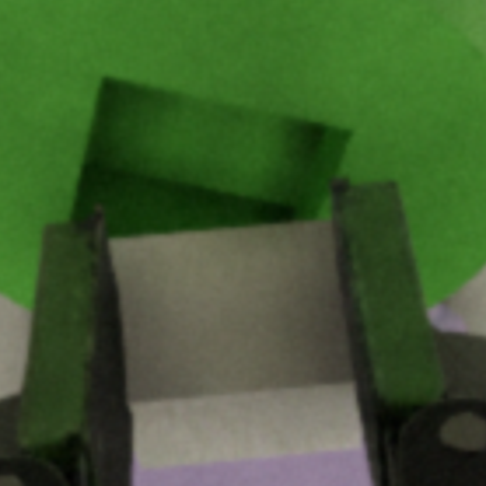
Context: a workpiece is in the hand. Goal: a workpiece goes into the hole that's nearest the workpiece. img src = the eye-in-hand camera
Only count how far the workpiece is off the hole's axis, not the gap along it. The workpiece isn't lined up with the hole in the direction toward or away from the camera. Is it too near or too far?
Too far
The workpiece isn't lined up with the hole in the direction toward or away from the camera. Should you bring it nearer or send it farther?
Nearer
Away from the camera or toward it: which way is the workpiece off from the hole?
away
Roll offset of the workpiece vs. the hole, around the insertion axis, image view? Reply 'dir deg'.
ccw 16
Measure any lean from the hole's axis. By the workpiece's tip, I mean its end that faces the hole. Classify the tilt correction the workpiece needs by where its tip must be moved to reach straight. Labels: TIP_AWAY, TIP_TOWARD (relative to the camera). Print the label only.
TIP_AWAY
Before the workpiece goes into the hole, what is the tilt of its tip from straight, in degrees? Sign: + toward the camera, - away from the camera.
+13°
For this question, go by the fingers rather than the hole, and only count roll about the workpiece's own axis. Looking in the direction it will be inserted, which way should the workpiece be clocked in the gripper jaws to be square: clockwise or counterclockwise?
Counterclockwise
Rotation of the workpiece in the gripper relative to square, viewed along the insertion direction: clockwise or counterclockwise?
Clockwise
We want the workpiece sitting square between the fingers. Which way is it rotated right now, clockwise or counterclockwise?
Right now it's rotated clockwise, by 3°.
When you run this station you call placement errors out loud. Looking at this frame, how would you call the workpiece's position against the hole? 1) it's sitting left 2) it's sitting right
2
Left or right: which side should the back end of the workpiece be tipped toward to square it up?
Left
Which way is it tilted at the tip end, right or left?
left
